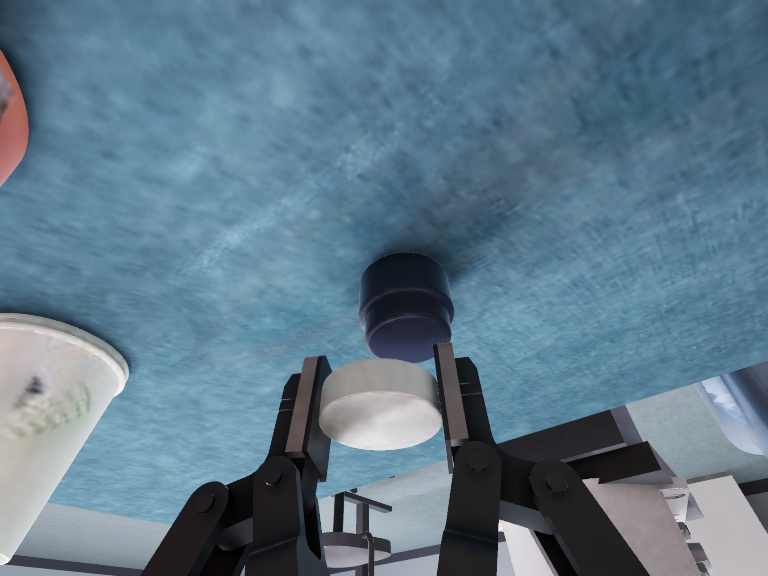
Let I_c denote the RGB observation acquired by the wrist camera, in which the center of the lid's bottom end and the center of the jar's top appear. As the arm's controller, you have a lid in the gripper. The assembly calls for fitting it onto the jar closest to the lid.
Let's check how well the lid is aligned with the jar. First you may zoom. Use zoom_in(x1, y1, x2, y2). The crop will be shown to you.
zoom_in(280, 230, 520, 470)
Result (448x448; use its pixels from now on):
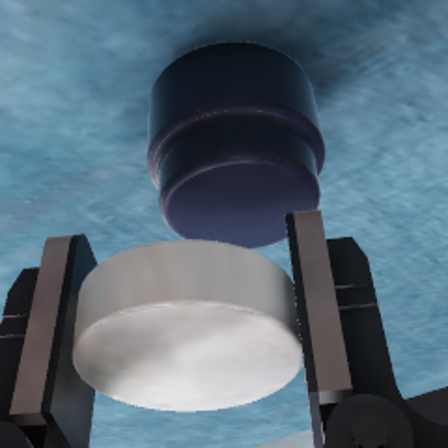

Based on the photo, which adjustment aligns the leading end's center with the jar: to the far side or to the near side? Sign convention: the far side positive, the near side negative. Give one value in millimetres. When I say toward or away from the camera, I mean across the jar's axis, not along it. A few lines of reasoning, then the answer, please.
Leading end at [187, 300], jar at [240, 209]
Gap along the axis ≈ 23.7 mm
Pushed straight on, it lands at [185, 197]
Its miss has a component of 15.5 px to the near side
Scale that way ≈ 2.85 px/mm
Offset = 15.5 / 2.85 = 5.4 mm
So: 5.4

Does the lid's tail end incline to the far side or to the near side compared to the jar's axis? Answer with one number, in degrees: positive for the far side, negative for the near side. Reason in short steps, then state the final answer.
Leading end at [187, 300]
10 mm back along its center line: [188, 351]
If it were straight, that would be at [189, 351]
The difference has a component of 0.6 px to the near side
At about 2.59 px/mm, that's 0.6 / 2.59 = 0.2 mm
Its tail end leans asin(0.2 / 10) = 1° that way, so its leading end points to the far side
So: -1

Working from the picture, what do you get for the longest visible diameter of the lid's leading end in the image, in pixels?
217

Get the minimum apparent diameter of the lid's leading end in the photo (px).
114

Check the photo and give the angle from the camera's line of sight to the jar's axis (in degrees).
54

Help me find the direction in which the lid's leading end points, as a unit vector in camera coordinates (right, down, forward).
[-0.01, -0.71, 0.71]

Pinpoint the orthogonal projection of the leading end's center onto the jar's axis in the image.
[249, 311]
